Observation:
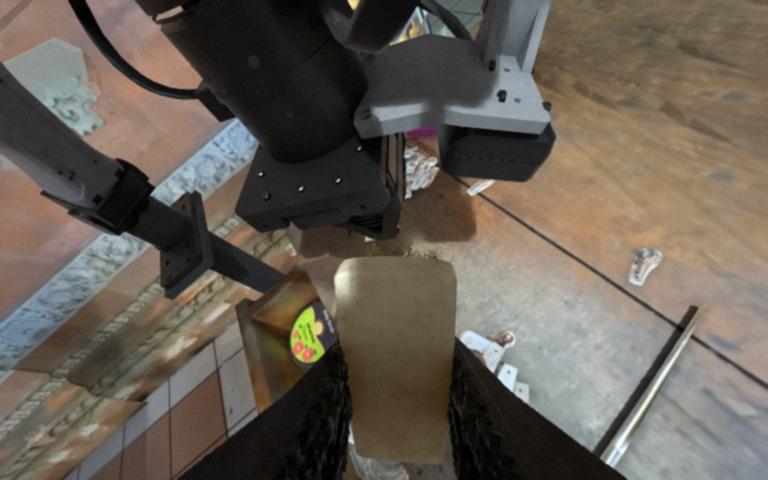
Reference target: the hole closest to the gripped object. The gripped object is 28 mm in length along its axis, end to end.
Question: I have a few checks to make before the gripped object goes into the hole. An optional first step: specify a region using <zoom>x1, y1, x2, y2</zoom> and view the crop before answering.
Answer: <zoom>300, 200, 400, 300</zoom>
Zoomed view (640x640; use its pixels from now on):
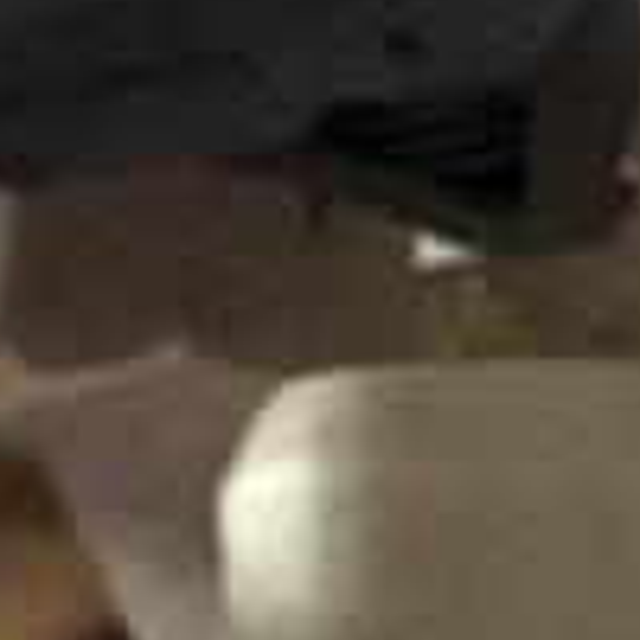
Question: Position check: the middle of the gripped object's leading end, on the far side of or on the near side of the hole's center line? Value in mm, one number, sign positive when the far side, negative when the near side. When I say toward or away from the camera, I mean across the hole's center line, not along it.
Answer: -1.8
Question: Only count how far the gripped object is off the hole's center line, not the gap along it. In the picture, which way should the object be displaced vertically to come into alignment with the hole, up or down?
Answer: Up
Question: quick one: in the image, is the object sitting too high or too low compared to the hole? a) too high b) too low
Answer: b
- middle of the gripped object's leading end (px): [418, 236]
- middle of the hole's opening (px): [315, 193]
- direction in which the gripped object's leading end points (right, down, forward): [-0.90, 0.23, 0.36]
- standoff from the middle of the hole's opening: 12.5 mm
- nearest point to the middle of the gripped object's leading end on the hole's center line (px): [404, 167]
